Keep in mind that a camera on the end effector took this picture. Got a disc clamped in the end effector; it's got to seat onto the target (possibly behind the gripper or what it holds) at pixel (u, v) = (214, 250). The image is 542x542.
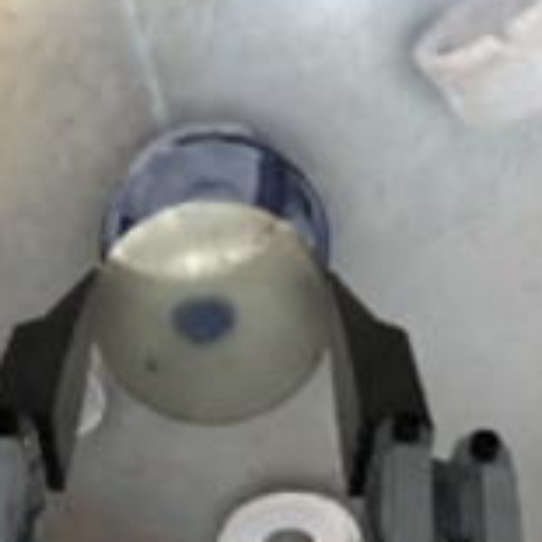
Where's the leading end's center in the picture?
(212, 316)
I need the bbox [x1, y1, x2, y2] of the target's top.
[99, 137, 330, 352]
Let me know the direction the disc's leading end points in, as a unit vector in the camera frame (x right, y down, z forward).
[0.11, -0.31, 0.95]
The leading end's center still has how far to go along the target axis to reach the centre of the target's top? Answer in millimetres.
Unclear from this far: roughly 18 to 41 mm. A closer look would settle it.
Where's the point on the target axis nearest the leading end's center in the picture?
(214, 293)
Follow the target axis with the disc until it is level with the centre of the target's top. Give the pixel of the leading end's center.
(212, 271)
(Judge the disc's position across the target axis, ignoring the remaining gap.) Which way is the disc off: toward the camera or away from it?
Away from the camera, 6.0 mm.
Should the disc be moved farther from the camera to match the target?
No
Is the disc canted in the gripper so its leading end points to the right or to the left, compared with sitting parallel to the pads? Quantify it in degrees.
Unclear from this view: somewhere between 36.0 deg left and 28.0 deg right. A closer look or another angle would help.
